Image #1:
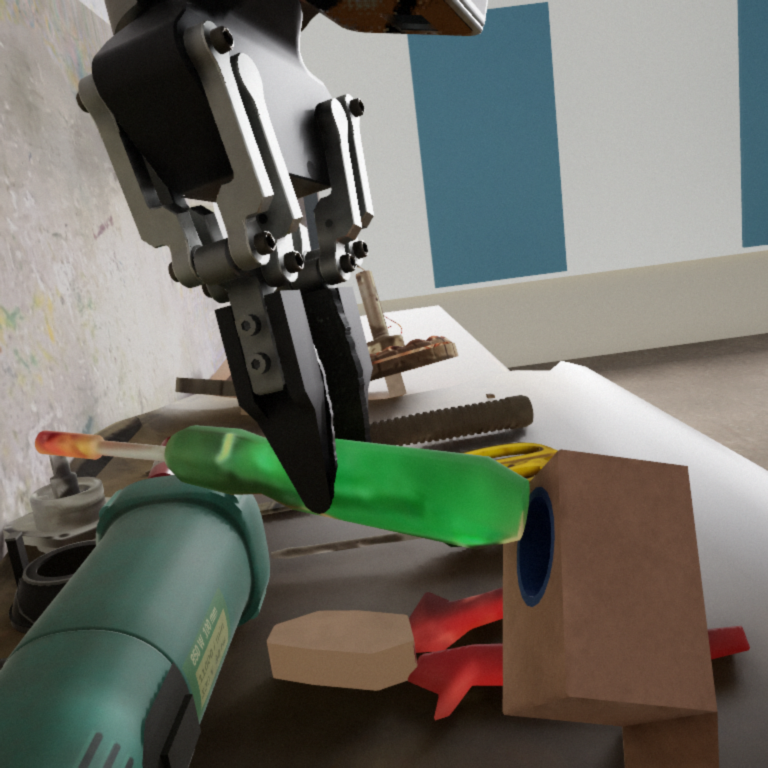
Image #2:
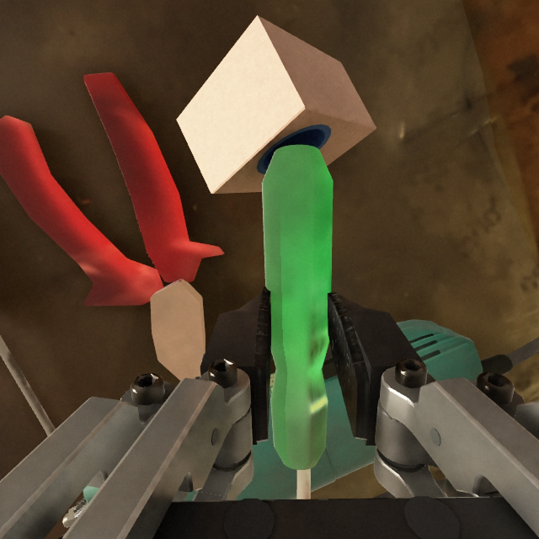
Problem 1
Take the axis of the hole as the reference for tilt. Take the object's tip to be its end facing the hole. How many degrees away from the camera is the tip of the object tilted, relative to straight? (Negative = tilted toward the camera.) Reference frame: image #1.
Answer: -26°

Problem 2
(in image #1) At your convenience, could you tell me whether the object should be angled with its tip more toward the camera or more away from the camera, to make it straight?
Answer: Away

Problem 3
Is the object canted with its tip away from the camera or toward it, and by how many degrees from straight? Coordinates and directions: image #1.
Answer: Tip toward the camera, 26°

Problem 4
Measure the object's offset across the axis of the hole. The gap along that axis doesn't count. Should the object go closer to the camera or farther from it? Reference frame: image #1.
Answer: Farther

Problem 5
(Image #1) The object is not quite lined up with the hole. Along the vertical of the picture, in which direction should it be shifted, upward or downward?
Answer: Downward

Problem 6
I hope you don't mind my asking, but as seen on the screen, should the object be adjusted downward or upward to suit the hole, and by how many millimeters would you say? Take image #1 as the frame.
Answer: Downward, 9.0 mm

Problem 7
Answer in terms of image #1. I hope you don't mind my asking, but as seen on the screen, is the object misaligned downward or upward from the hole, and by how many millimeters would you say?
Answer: Upward, 9.0 mm

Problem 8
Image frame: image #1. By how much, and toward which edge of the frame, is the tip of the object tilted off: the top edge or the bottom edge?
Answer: 2° toward the bottom edge
